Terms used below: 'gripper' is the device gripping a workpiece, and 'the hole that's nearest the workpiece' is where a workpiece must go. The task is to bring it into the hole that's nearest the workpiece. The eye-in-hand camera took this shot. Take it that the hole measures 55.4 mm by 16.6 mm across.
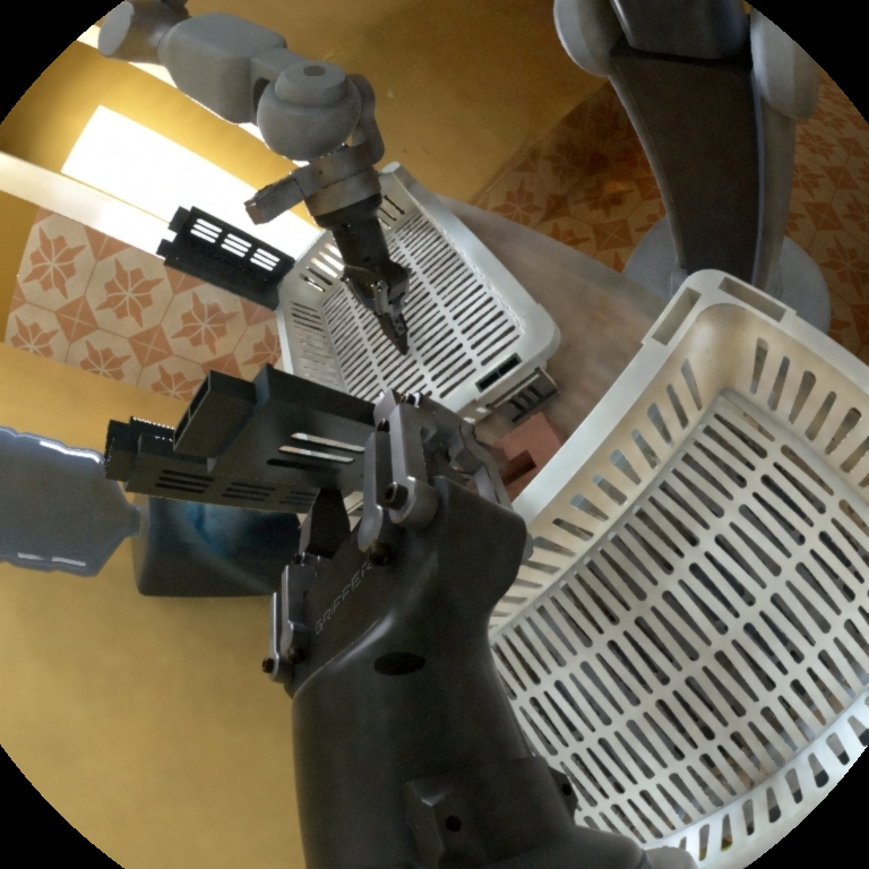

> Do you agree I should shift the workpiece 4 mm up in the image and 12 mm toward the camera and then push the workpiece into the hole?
Yes. It's already straight, so go ahead.
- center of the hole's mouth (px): [503, 476]
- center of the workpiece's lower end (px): [488, 476]
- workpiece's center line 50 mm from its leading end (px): [456, 470]
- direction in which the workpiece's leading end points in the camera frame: [0.56, 0.18, 0.81]
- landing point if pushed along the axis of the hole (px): [490, 476]
